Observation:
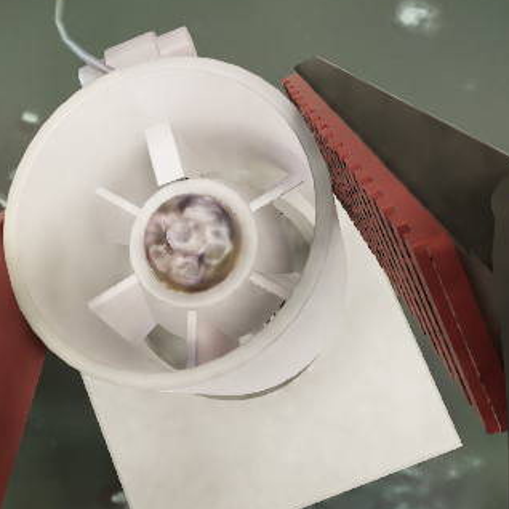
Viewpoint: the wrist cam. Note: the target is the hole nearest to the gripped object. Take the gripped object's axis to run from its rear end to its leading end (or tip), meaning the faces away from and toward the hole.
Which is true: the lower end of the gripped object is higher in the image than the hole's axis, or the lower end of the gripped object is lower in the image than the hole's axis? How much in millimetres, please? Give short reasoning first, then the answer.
Leading end at [225, 271], hole at [227, 289]
Gap along the axis ≈ 21.0 mm
Pushed straight in, it lands at [222, 269]
Its miss has a component of 20.4 px up in the image
Scale that way ≈ 3.78 px/mm
Offset = 20.4 / 3.78 = 5.4 mm
=> higher, 5.4 mm

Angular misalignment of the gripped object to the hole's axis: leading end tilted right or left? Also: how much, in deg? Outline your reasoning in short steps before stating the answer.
Leading end at [225, 271]
50 mm back along its center line: [164, 217]
If it were straight, that would be at [236, 280]
The difference has a component of 72.1 px left
At about 5.96 px/mm, that's 72.1 / 5.96 = 12.1 mm
Its rear end leans asin(12.1 / 50) = 14° that way, so its leading end points right
=> right, 14 deg

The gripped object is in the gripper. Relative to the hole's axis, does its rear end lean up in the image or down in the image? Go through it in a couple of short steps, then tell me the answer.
Leading end at [225, 271]
50 mm back along its center line: [164, 217]
If it were straight, that would be at [236, 280]
The difference has a component of 63.2 px up in the image
At about 5.99 px/mm, that's 63.2 / 5.99 = 10.6 mm
Its rear end leans asin(10.6 / 50) = 12° that way, so its leading end points down in the image
=> up

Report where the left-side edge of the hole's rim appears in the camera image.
[121, 289]

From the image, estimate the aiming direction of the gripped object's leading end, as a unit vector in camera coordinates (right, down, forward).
[0.32, 0.32, 0.89]

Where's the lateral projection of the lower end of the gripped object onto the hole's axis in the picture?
[231, 294]
